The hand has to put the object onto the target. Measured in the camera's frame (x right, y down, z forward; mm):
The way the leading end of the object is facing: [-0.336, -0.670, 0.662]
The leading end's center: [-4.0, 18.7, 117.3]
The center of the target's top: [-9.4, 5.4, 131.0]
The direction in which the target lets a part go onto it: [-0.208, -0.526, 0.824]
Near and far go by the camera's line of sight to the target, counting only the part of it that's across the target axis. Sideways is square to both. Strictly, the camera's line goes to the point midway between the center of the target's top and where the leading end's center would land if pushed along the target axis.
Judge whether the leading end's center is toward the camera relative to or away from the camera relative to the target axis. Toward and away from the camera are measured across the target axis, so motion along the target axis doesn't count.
Away

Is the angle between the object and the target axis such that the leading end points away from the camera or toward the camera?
Toward

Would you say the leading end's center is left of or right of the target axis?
Right
